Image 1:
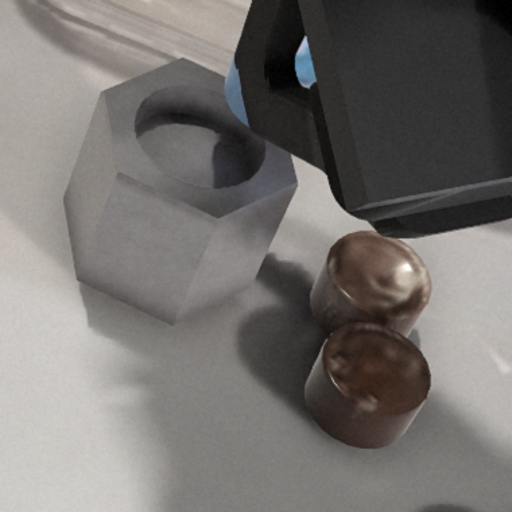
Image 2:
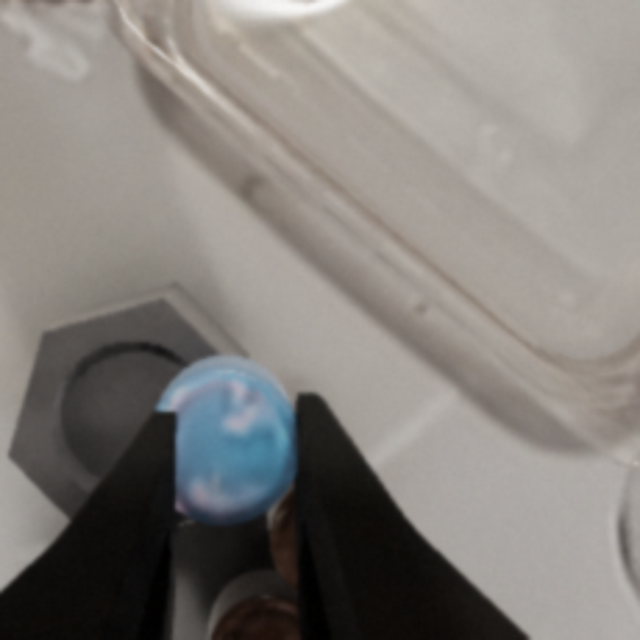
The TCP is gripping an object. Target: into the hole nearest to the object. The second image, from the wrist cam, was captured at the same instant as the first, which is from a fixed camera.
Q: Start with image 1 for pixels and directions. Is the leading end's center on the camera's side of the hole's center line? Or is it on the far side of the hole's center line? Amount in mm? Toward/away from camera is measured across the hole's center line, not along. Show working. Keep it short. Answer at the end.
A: Image 1: leading end at (277, 101), hole at (200, 135)
Image 2: leading end at (225, 423), hole at (130, 422)
Let g be the gap along the axis, d the offset away from image 1's camera, and s the offset to the right in image 1
s ≈ 9.7 mm
In image 1 it looks 10.4 mm out along the axis: 0.71 g + 0.7 d - 0.01 s = 10.4
In image 2 it looks -5.3 mm out along the axis: 0.26 g - 0.93 d + 0.26 s = -5.3
Solving: g = 5.1 mm, d = 9.8 mm
=> 9.8 mm to the far side
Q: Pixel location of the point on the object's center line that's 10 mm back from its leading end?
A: (293, 61)
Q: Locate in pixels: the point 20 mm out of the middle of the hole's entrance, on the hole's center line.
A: (233, 54)
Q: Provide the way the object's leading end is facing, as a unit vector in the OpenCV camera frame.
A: [-0.23, 0.61, 0.76]
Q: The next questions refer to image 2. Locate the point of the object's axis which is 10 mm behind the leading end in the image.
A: (223, 442)
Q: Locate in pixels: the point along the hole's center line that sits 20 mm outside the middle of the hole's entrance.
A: (111, 463)
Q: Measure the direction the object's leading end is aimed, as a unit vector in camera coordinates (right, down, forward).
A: [-0.01, 0.10, 1.00]
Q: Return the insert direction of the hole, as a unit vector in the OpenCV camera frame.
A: [-0.02, 0.09, 1.00]
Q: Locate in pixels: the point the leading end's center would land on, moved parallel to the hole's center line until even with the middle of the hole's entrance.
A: (225, 415)
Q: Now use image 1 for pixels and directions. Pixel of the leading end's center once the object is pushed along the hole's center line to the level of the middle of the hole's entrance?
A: (268, 121)
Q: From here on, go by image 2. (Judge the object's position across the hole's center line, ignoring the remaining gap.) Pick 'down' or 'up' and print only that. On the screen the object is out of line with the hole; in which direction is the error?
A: up
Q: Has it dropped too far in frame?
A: No
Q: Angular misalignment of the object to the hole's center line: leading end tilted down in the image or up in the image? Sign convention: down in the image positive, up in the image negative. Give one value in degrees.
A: 0
